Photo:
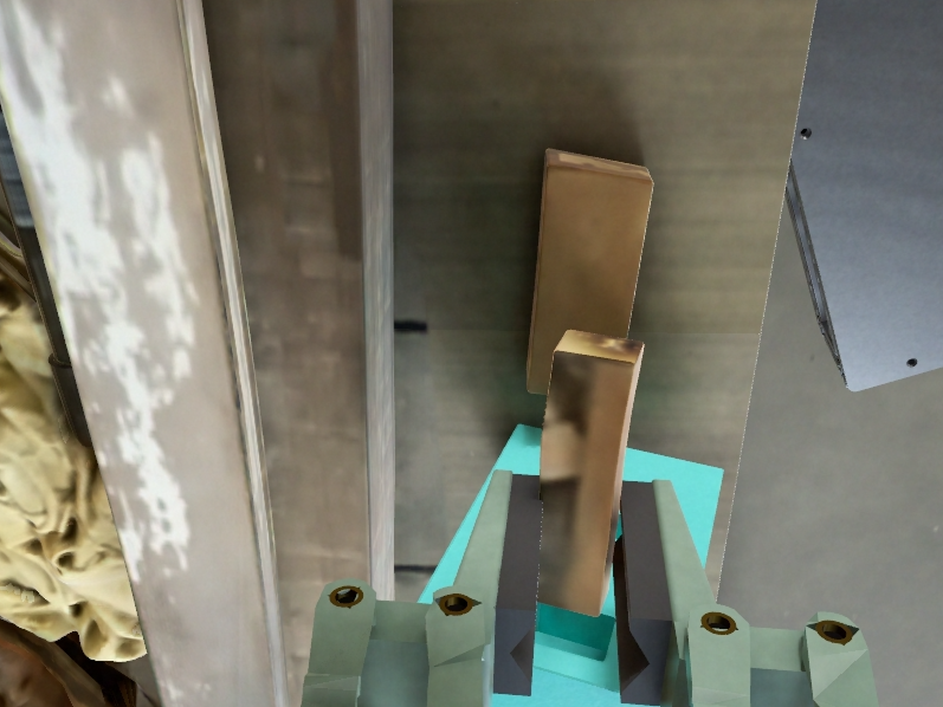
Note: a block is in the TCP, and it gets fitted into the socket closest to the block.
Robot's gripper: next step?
Turn the block 2 degrees counterclockwise, as seen from its back end. Shift the block 2.7 mm away from the camera. Then guide it straight in.

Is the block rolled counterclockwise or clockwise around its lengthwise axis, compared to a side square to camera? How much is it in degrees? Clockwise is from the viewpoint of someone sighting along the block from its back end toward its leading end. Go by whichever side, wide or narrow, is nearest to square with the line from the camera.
clockwise, 13 degrees

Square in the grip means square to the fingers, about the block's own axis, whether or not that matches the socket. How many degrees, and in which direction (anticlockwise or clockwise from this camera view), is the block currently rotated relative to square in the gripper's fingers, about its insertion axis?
16°, clockwise

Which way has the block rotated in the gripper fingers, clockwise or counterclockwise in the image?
Clockwise

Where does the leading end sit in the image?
(572, 597)

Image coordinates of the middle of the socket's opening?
(569, 627)

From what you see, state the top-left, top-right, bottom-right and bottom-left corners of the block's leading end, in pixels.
(548, 575), (609, 592), (598, 621), (535, 602)

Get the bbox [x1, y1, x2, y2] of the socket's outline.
[519, 595, 617, 662]

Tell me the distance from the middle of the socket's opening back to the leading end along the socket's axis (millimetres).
13.8 mm

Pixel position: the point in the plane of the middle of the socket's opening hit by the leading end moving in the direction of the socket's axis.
(568, 635)
